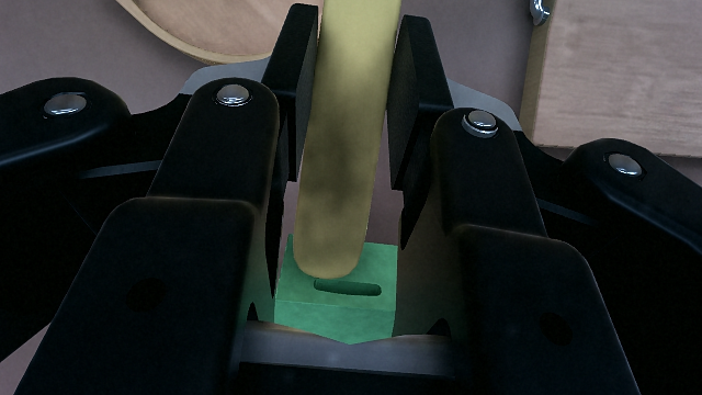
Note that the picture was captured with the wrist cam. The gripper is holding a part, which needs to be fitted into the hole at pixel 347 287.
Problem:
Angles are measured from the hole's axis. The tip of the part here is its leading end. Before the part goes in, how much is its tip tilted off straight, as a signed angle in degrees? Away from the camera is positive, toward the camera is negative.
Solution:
-6°
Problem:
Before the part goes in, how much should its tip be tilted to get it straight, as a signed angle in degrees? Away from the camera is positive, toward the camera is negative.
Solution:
+6°
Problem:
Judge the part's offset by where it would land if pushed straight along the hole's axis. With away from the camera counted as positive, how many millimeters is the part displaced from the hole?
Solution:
2 mm
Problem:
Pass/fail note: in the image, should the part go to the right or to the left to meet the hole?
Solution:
To the right
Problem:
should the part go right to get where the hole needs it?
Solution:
yes
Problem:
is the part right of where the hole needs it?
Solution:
no
